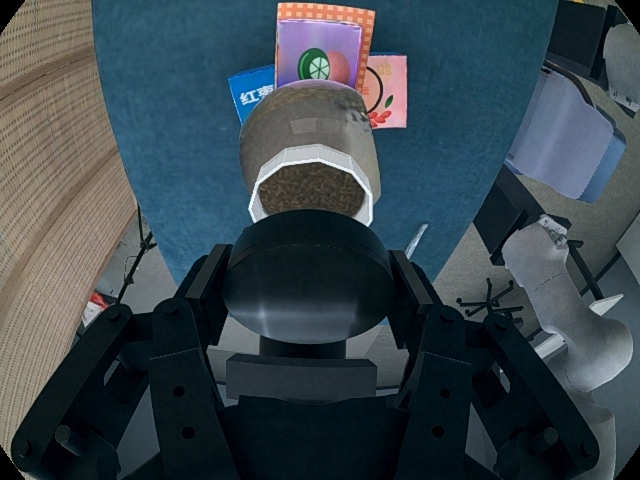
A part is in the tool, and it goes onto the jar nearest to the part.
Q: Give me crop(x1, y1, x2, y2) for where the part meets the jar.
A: crop(170, 110, 420, 360)
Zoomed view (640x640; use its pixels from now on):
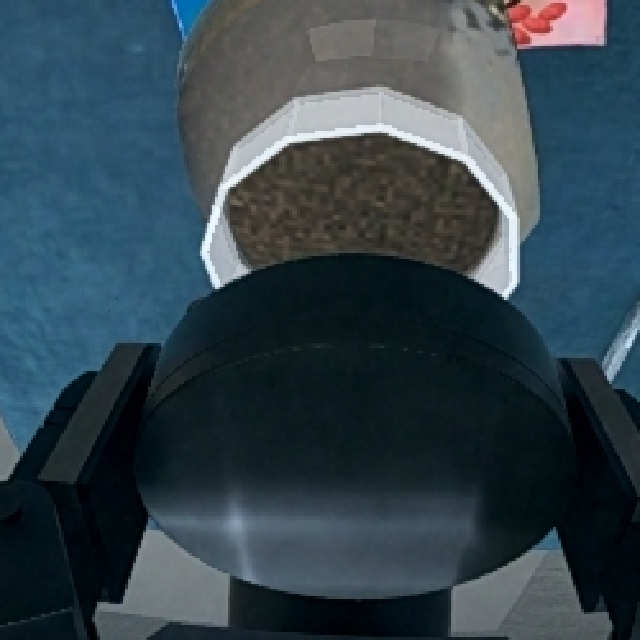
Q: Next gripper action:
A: Tilt the part's tail end 4 deg further from the camera, pivoting on its leading end. Move the part 7.9 mm nearer to the camera. Then push it straight on.
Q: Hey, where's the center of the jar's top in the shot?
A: [361, 267]
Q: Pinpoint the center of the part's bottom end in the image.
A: [355, 417]
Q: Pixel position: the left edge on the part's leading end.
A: [158, 411]
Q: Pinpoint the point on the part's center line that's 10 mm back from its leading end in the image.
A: [355, 468]
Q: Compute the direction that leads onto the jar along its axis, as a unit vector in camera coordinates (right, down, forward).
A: [-0.01, -0.72, 0.69]
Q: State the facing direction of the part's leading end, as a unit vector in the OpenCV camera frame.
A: [-0.02, -0.67, 0.74]
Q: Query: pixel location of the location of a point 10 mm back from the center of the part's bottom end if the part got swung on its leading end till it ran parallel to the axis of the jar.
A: [354, 470]
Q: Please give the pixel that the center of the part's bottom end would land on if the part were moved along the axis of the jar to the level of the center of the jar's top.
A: [359, 299]
